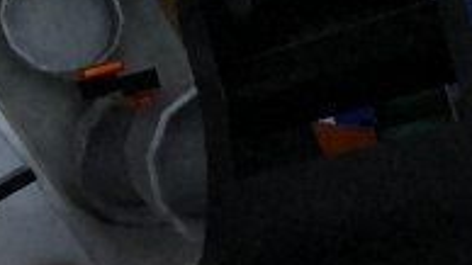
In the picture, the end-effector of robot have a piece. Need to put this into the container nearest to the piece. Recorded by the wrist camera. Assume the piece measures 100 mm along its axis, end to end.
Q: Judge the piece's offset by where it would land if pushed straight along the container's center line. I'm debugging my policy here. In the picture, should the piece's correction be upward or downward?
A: Downward
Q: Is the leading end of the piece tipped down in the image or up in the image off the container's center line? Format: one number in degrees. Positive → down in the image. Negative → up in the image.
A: +1
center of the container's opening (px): (150, 161)
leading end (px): (201, 152)
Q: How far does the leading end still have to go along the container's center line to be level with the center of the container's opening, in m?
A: Hard to tell from nearly end-on: roughly 0.0530 to 0.0830 m. A look from the side would settle it.
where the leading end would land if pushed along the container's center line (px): (153, 135)
